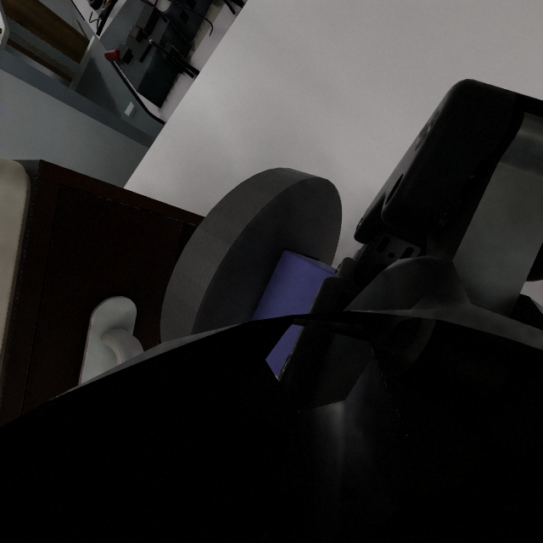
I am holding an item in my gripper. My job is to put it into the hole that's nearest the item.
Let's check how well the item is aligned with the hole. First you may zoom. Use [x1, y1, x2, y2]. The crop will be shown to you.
[170, 150, 370, 350]
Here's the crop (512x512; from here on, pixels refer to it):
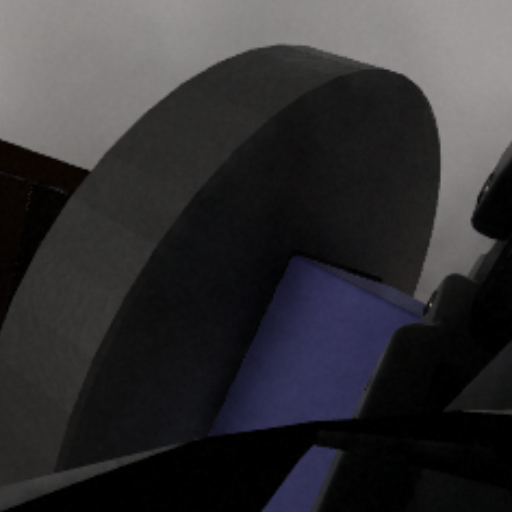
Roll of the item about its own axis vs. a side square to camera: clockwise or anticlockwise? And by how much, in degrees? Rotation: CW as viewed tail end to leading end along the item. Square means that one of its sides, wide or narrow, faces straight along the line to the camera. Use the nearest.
Anticlockwise, 15°
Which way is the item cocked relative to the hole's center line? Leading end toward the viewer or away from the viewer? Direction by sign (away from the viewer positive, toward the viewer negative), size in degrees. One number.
1
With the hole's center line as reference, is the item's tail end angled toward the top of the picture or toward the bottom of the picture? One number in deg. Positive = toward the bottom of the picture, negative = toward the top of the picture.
1
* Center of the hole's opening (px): (296, 372)
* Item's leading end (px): (295, 377)
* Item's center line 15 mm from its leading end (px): (345, 408)
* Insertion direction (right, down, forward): [-0.78, -0.43, 0.46]
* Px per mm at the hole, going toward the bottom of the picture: 3.9
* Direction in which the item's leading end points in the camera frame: [-0.76, -0.44, 0.48]
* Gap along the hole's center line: 2.2 mm
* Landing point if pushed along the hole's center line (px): (288, 373)
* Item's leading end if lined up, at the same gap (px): (303, 376)
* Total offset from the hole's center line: 4.2 mm
